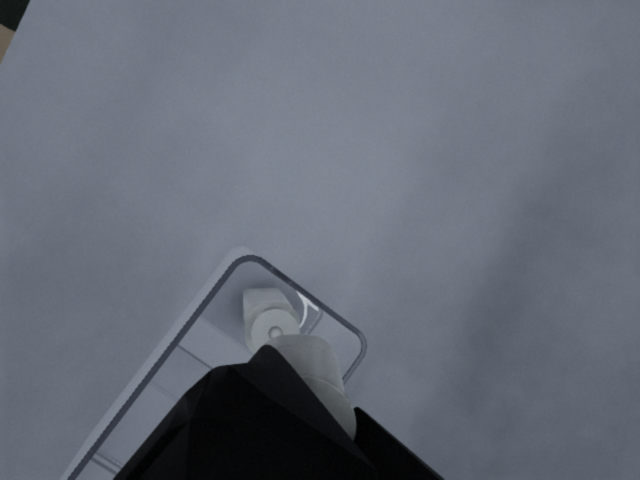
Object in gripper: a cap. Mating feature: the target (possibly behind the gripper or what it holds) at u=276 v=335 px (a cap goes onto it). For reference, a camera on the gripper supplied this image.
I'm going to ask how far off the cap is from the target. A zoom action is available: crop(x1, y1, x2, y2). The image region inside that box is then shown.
crop(230, 310, 380, 460)
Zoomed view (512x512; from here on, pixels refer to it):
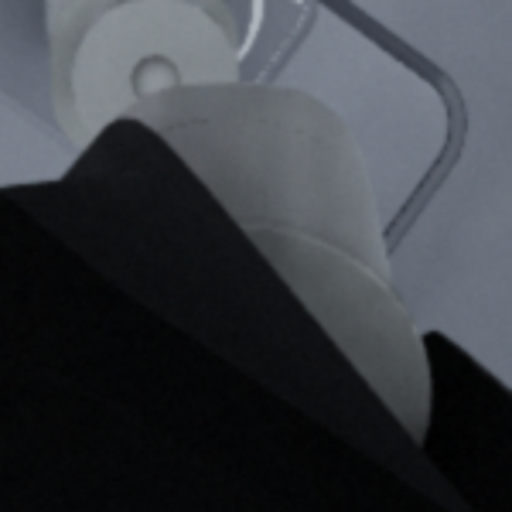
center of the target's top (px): [157, 85]
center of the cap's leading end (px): [226, 210]
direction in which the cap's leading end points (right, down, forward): [-0.06, -0.25, 0.97]

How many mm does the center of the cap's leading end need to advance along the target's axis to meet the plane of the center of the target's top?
Hard to tell from nearly end-on: about 43 to 64 mm. A side view would help.
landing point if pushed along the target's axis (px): [158, 71]
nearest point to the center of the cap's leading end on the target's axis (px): [225, 230]

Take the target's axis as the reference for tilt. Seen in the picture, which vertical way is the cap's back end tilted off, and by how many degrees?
Down, 13°

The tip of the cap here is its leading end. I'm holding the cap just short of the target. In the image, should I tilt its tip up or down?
Down

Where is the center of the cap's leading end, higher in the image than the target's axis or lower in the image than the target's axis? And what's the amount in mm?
higher, 1.6 mm

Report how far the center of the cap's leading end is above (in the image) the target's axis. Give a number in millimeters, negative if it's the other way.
1.6
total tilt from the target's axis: 15°
